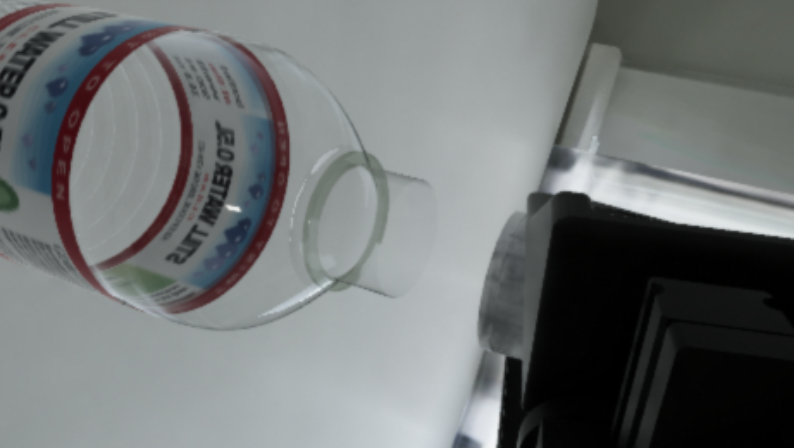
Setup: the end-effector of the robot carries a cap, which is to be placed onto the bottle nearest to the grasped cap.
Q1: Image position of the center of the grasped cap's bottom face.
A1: (502, 280)
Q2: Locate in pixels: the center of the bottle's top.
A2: (352, 223)
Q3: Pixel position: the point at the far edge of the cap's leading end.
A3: (516, 284)
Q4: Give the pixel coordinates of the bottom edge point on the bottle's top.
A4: (333, 292)
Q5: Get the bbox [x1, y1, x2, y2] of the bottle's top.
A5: [308, 152, 390, 292]
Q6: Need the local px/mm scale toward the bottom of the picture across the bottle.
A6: 4.8
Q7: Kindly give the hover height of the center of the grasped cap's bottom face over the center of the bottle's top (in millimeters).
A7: 33 mm
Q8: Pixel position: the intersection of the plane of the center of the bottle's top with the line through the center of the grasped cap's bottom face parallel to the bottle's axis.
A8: (362, 240)
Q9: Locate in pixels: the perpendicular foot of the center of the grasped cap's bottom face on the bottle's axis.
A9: (497, 264)
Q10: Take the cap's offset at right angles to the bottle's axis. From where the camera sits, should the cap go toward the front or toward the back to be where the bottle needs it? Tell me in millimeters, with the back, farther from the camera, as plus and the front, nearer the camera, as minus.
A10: -6 mm
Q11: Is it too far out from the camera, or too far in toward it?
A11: Too far out from the camera, 6 mm.
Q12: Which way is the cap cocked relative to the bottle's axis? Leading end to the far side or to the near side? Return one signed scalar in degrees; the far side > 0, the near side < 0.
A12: -5
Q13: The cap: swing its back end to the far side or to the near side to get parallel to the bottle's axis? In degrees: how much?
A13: Near side, 5°
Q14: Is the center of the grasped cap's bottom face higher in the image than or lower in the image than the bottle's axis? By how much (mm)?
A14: Lower, 3 mm
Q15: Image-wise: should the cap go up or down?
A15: Up
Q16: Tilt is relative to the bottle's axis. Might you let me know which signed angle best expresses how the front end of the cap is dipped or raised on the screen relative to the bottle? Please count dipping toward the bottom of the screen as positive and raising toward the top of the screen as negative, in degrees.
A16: +2°
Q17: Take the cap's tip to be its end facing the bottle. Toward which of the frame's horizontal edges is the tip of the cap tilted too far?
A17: Toward the bottom edge
